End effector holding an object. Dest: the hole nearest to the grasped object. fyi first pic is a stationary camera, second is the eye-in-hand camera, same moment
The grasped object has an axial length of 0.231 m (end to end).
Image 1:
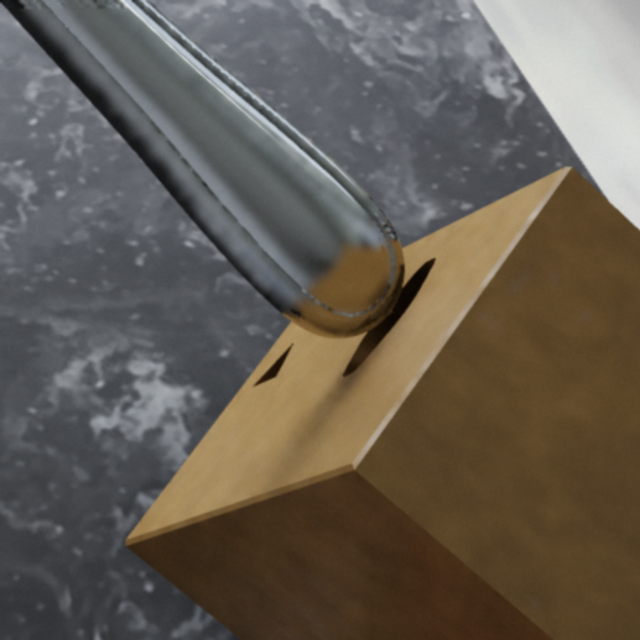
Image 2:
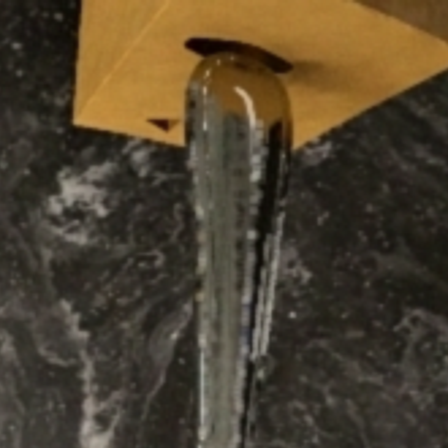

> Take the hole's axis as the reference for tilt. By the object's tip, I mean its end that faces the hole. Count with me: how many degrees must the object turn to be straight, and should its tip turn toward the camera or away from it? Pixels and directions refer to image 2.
5 degrees, toward the camera.

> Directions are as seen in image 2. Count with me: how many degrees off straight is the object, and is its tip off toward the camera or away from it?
5 degrees, away from the camera.

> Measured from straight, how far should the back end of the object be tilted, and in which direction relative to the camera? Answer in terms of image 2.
5°, away from the camera
